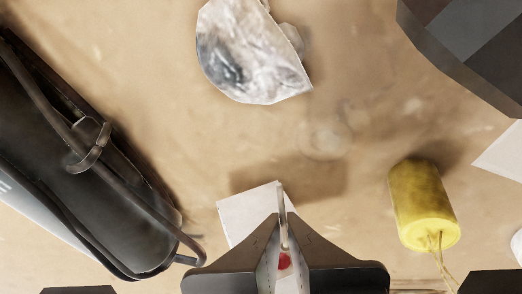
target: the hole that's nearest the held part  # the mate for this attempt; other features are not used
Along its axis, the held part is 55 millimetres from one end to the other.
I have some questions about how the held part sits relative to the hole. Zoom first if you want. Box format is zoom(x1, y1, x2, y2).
zoom(240, 190, 340, 290)
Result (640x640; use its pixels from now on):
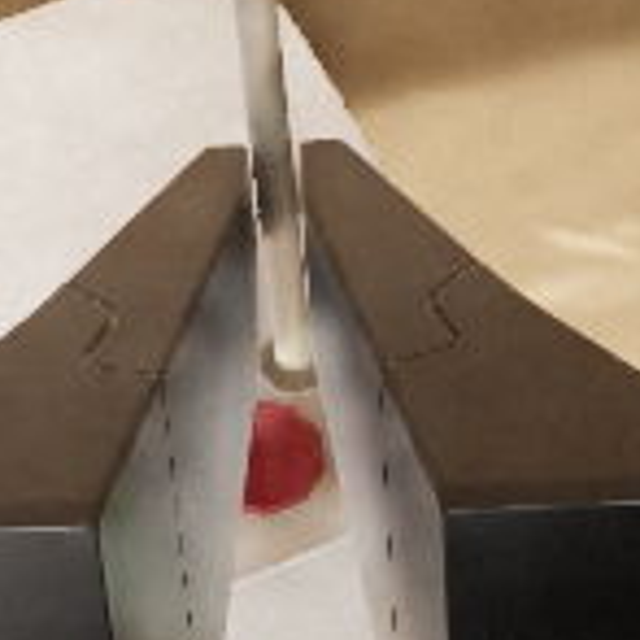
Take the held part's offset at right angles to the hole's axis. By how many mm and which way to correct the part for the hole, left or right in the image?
4.5 mm left
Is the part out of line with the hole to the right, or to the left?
right
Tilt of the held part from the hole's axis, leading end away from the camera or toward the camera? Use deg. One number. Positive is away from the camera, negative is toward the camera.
-1
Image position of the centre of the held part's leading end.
(295, 372)
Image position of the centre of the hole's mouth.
(260, 456)
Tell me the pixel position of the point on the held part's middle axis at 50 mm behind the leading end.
(255, 8)
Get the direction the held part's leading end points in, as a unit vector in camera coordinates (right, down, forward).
[0.11, 0.79, 0.60]
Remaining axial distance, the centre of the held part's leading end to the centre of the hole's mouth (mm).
11.1 mm
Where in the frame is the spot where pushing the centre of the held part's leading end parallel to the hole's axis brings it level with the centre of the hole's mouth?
(303, 438)
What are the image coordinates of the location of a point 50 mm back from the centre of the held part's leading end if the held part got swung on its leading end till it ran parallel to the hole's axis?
(254, 12)
